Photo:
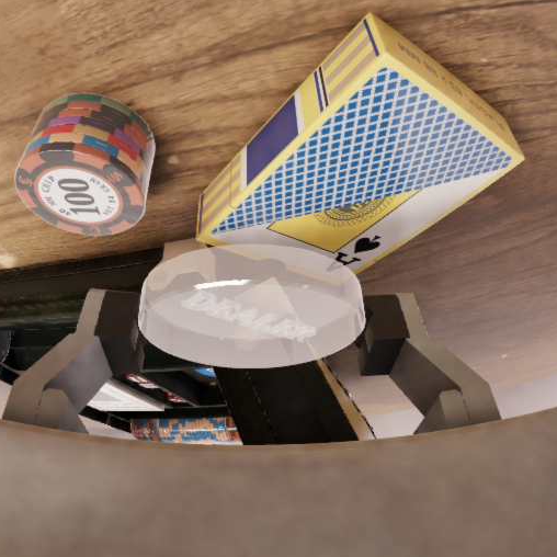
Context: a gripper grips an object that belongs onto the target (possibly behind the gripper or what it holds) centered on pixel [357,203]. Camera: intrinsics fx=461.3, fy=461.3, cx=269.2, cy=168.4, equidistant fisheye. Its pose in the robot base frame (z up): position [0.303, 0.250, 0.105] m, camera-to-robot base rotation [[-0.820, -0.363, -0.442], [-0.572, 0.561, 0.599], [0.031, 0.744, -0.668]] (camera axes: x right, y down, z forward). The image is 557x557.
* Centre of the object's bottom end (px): (251, 301)
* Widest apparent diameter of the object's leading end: 218 px
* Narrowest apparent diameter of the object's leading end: 98 px
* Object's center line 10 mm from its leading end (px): (251, 334)
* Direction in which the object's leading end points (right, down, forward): [-0.03, -0.74, 0.67]
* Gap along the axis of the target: 29.6 mm
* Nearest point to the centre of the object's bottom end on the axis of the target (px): (372, 288)
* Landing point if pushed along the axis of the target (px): (250, 215)
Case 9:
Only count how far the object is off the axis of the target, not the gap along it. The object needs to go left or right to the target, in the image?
Right
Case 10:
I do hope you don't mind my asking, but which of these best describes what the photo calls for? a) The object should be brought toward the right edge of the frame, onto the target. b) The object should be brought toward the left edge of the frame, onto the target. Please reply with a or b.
a
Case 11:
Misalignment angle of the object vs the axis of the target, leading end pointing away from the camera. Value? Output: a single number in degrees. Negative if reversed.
0
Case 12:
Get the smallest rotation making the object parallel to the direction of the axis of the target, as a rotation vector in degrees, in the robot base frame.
[0, 0, 0]
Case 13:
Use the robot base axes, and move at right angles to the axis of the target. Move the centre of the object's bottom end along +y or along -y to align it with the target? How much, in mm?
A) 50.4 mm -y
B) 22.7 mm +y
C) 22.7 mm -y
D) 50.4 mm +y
C
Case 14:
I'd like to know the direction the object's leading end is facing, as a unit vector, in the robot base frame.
[-0.01, 0.00, -1.00]
